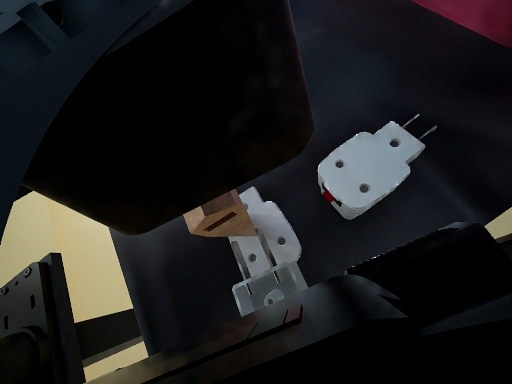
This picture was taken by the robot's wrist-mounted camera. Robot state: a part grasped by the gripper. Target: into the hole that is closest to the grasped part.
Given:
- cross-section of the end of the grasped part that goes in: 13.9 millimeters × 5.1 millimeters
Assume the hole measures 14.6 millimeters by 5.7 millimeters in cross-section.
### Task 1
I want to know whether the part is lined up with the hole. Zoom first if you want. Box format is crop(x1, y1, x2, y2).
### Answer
crop(130, 180, 280, 330)
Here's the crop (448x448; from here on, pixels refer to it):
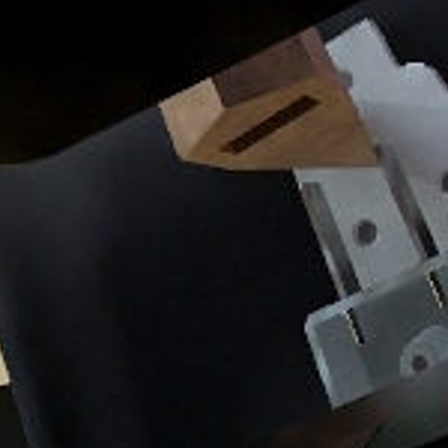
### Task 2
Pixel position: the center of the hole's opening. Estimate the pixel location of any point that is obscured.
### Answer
(269, 125)
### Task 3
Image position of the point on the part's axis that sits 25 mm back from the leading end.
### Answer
(417, 342)
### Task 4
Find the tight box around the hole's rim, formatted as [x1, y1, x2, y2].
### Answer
[216, 94, 321, 155]
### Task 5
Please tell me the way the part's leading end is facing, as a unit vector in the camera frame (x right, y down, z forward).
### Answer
[-0.39, -0.86, 0.34]
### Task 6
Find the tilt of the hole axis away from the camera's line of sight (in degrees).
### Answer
69 degrees
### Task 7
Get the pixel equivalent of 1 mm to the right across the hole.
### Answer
7.3
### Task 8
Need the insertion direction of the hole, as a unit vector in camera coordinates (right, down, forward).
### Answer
[-0.45, -0.80, 0.40]
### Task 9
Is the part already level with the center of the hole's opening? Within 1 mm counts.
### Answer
No
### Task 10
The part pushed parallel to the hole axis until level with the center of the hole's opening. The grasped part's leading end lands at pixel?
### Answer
(320, 114)
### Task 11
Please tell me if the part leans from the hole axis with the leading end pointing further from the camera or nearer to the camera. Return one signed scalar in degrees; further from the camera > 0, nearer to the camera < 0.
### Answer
-4
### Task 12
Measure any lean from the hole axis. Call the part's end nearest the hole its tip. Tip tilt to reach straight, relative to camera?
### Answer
4° away from the camera.
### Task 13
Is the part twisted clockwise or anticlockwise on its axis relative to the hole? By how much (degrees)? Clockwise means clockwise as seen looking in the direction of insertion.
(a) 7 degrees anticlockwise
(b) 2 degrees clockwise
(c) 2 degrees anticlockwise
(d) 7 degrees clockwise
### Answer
a
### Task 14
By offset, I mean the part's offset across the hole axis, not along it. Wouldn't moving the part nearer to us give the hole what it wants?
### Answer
Yes
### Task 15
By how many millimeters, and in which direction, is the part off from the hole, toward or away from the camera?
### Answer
4.9 mm away from the camera
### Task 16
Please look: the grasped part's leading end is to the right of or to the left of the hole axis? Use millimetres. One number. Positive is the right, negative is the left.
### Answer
7.1
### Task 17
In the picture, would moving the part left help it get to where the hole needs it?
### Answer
Yes
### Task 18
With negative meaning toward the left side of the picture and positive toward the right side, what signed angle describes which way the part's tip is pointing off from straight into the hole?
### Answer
+4°
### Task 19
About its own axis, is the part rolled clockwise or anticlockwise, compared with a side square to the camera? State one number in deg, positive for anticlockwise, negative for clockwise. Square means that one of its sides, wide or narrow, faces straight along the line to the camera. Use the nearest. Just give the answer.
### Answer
23
